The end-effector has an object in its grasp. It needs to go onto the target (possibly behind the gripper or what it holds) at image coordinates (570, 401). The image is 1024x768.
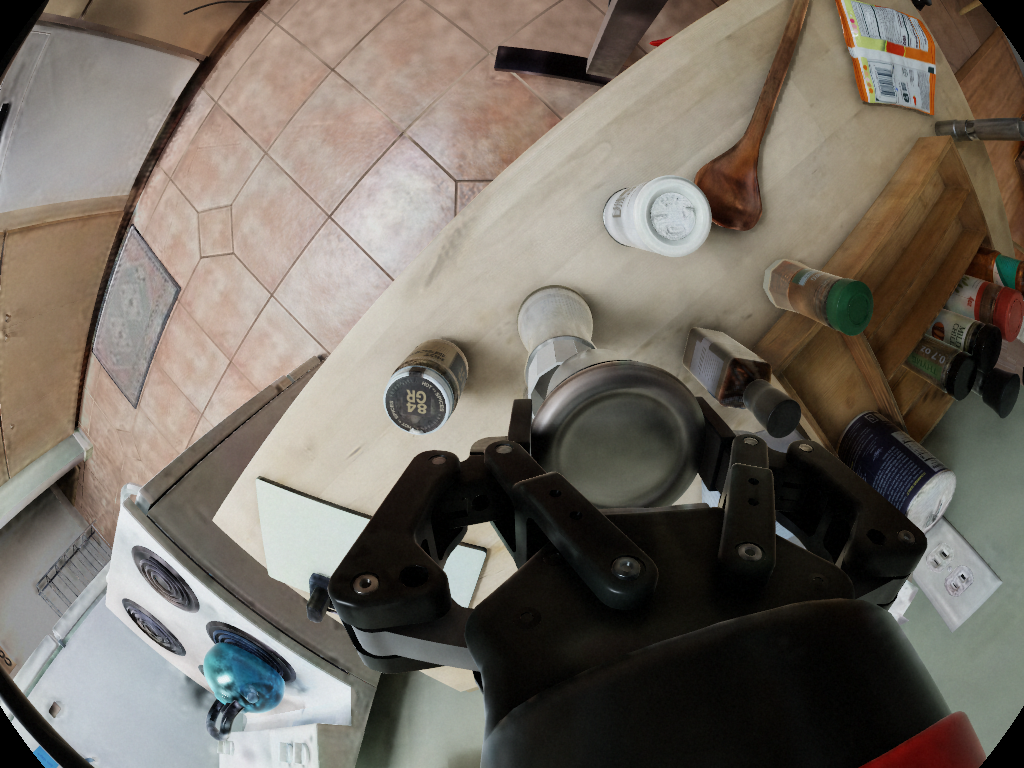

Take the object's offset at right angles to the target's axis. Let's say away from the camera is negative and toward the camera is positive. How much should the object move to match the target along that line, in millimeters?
-1.5 mm
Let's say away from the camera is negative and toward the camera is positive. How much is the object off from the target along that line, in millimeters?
+1.5 mm
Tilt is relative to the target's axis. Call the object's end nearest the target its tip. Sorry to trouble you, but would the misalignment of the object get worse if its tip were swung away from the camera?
Yes
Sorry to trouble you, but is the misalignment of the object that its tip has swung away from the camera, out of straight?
Yes
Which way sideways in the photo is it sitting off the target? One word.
right
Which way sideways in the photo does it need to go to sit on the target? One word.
left
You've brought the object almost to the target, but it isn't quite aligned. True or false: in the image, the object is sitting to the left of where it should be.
False
